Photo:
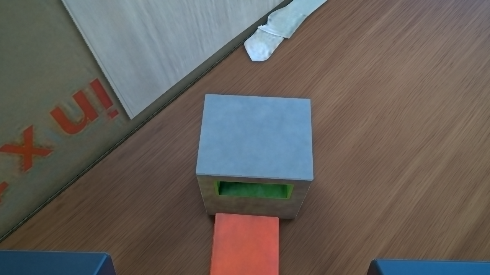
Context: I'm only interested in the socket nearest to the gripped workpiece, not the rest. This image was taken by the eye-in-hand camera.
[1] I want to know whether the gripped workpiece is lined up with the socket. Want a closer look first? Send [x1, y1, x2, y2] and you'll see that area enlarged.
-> [170, 115, 330, 275]
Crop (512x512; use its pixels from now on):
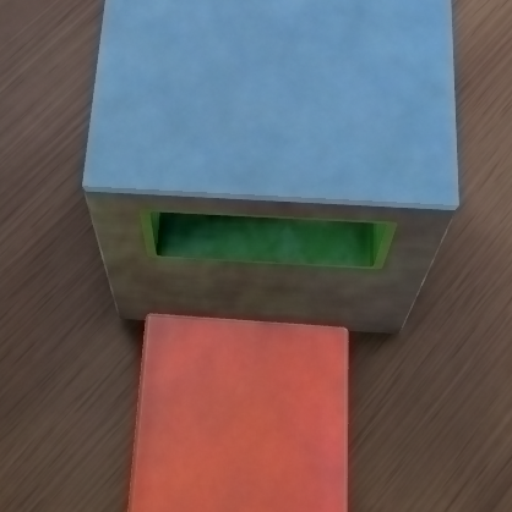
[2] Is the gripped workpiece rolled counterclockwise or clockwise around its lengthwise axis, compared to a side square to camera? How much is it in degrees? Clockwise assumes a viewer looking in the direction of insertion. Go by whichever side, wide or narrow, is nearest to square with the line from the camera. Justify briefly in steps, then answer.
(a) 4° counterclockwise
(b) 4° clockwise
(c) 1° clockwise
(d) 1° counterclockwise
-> Across its leading end, its midline runs from [145, 326] to [341, 340]
Square to the camera, that would run from [145, 328] to [342, 338]
So it's rolled about 4° clockwise
So: b
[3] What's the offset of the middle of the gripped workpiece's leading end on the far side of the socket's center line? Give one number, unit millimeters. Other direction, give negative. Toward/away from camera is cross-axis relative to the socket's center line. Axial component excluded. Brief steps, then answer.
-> Leading end at [244, 333], socket at [266, 240]
Gap along the axis ≈ 13.1 mm
Pushed straight in, it lands at [248, 246]
Its miss has a component of 7.1 px away from the camera
Scale that way ≈ 2.36 px/mm
Offset = 7.1 / 2.36 = 3.0 mm
So: +3.0
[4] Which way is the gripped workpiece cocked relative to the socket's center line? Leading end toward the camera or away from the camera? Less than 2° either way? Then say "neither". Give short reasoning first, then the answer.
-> If it were straight, the gripped workpiece would be seen about 74° from end-on
It's seen about 73° from end-on
Its rear end leans 74 - 73 = 1° toward the camera, so its leading end points away from the camera
So: neither
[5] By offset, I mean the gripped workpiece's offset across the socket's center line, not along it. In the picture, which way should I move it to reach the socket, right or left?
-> right
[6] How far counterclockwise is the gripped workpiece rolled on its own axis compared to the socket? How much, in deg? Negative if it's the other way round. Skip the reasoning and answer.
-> -4
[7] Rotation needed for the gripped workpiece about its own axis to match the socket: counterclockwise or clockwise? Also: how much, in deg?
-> 4° counterclockwise
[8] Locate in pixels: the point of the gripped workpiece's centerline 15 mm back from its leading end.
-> [238, 440]
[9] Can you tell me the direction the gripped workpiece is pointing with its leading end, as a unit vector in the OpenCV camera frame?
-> [0.05, -0.87, 0.49]
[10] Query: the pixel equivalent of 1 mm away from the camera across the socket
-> 2.4
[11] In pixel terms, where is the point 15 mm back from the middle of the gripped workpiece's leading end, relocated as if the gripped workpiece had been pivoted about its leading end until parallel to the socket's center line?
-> [238, 440]
